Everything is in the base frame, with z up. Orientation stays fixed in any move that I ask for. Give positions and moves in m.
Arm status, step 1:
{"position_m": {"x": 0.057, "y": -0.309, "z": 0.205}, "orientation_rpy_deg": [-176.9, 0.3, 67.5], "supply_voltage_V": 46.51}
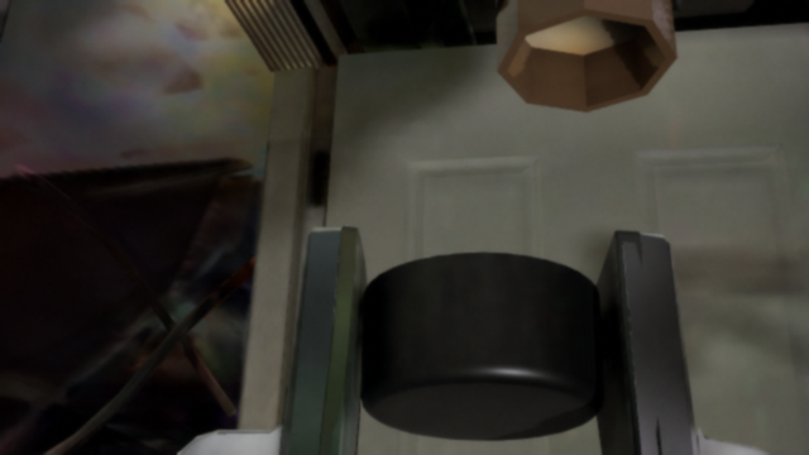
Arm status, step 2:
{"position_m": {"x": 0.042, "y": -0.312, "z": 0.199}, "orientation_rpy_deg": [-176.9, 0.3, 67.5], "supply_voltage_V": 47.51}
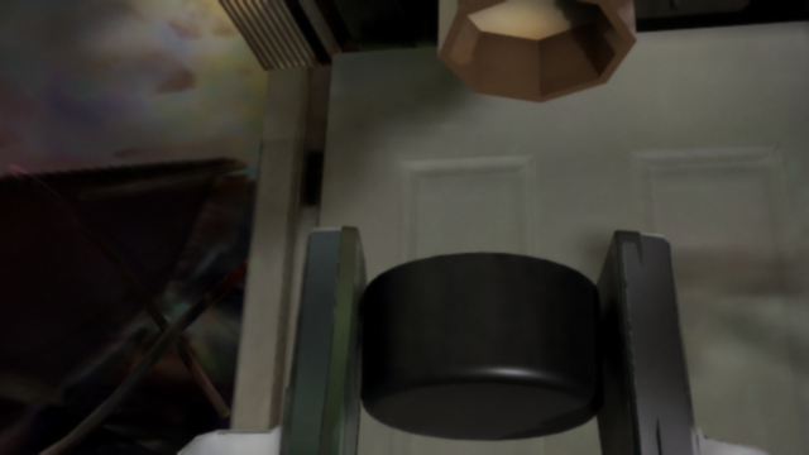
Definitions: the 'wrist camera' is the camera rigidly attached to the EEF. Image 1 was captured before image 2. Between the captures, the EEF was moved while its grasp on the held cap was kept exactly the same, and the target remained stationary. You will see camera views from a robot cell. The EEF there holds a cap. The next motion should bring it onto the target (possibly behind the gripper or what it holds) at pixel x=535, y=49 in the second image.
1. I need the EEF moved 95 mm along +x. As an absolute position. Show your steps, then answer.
Now at {"x": 0.042, "y": -0.312, "z": 0.199}
Move by {"x": 0.095, "y": 0.000, "z": 0.000}
x: 0.042 + 0.095 = 0.137
y: -0.312 + 0.000 = -0.312
z: 0.199 + 0.000 = 0.199
Answer: {"x": 0.137, "y": -0.312, "z": 0.199}

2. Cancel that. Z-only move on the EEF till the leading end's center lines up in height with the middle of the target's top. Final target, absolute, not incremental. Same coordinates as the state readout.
{"x": 0.042, "y": -0.312, "z": 0.170}
